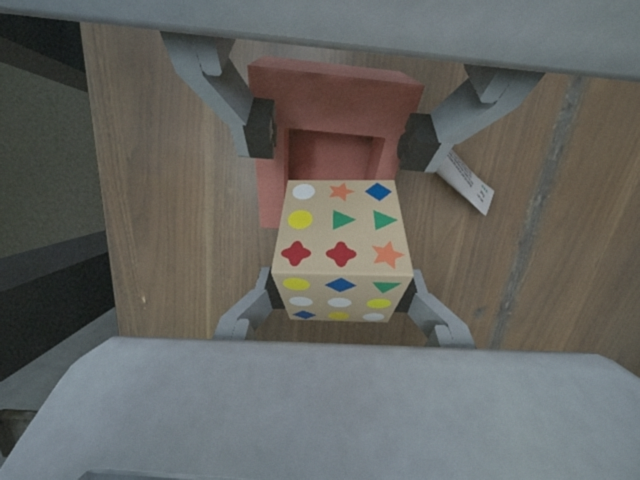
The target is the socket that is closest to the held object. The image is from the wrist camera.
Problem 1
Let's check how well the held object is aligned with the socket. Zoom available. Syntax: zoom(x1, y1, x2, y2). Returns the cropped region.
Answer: zoom(220, 90, 480, 350)
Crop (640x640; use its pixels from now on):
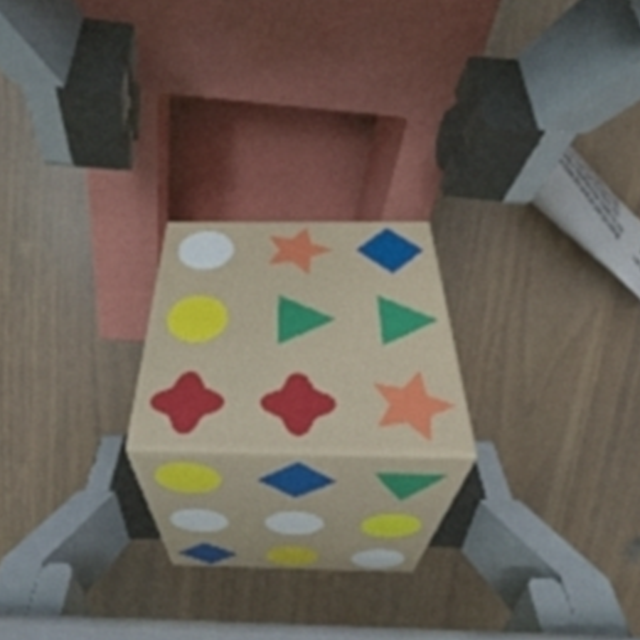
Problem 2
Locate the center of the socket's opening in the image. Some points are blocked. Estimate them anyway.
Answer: (269, 220)
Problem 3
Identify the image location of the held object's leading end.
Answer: (293, 308)
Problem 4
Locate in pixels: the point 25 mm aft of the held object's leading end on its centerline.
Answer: (293, 390)
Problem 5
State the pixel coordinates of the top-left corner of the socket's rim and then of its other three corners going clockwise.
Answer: (157, 92), (408, 117), (354, 318), (157, 303)
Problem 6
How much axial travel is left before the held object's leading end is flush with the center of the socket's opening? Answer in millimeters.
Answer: 20 mm
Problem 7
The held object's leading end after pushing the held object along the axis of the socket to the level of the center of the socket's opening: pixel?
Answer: (289, 265)
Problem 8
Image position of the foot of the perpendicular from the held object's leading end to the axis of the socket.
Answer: (272, 261)
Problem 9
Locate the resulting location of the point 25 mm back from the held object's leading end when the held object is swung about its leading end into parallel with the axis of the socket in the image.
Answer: (300, 375)
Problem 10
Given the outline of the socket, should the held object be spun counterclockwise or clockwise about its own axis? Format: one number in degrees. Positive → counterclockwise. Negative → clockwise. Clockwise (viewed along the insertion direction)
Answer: -8
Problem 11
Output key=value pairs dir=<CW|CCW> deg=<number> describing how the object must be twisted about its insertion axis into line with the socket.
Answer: dir=CW deg=8
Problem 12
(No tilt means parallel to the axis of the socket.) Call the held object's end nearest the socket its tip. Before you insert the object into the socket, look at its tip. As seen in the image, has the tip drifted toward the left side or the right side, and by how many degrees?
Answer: The right side, 4 degrees
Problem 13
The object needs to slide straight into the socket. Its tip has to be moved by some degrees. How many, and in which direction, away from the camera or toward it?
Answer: 12 degrees, away from the camera.
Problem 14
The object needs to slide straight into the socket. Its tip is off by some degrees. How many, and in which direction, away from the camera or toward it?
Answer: 12 degrees, toward the camera.
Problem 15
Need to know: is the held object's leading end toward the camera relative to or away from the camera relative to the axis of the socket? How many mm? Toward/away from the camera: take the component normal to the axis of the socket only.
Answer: away, 14 mm
